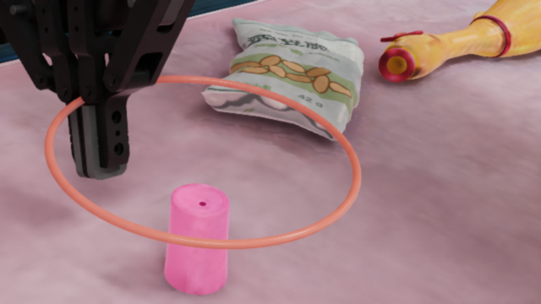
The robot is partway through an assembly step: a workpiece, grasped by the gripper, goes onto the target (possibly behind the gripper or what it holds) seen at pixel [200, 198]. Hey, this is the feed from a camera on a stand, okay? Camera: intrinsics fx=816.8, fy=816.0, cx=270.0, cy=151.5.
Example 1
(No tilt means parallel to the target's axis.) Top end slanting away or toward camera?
toward
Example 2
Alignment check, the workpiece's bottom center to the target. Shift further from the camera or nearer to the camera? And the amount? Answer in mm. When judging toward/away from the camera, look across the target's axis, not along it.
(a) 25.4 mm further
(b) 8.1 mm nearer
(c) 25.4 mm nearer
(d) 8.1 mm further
b
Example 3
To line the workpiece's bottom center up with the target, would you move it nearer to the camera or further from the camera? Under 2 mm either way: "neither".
Nearer
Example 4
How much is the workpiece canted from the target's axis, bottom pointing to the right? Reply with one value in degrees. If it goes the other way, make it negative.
1
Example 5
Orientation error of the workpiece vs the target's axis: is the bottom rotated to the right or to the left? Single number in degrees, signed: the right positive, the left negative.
1
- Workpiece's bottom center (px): [206, 152]
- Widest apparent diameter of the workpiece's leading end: 316 px
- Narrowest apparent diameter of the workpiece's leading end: 166 px
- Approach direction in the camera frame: [-0.17, 0.86, 0.48]
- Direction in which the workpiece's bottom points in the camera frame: [-0.15, 0.84, 0.51]
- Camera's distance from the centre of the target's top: 38.5 cm
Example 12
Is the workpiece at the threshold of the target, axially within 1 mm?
No
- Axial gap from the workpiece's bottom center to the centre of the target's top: 20.2 mm
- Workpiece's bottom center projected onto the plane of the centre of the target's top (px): [200, 189]
